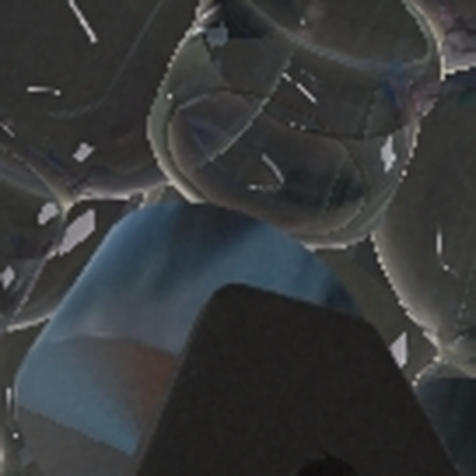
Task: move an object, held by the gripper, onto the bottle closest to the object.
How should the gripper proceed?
Tilt the object's back end 4° right and 10° to the far side, pivoting on its leading end. Move the object 2.8 mm left and 8.4 mm to the near side. Then push it straight on.

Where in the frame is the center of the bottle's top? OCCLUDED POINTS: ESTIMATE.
(263, 166)

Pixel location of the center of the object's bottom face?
(230, 319)

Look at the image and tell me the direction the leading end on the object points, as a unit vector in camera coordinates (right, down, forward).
[0.41, -0.47, 0.78]

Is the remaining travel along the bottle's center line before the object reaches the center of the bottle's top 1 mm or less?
No

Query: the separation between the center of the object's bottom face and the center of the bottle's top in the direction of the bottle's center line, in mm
11.5

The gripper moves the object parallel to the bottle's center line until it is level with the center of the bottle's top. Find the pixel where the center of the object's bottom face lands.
(270, 224)
